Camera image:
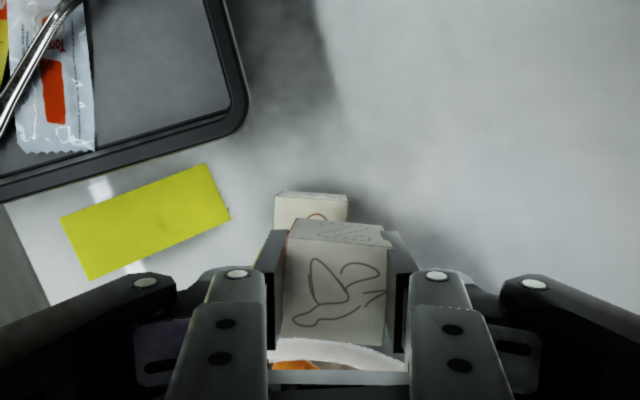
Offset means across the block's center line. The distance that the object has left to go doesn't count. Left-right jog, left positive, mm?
11 mm
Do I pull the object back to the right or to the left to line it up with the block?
left
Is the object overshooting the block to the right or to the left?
right
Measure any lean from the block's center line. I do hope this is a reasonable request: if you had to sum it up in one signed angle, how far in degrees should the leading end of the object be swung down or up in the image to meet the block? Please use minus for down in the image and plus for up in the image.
-3°
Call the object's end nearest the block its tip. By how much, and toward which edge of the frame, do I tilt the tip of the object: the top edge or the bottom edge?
3° toward the bottom edge
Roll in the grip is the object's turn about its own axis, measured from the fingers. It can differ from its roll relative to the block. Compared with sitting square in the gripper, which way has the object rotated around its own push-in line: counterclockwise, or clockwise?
It has rotated clockwise, by 5 degrees.
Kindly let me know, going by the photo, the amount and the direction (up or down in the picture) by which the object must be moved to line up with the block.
Up, 6 mm
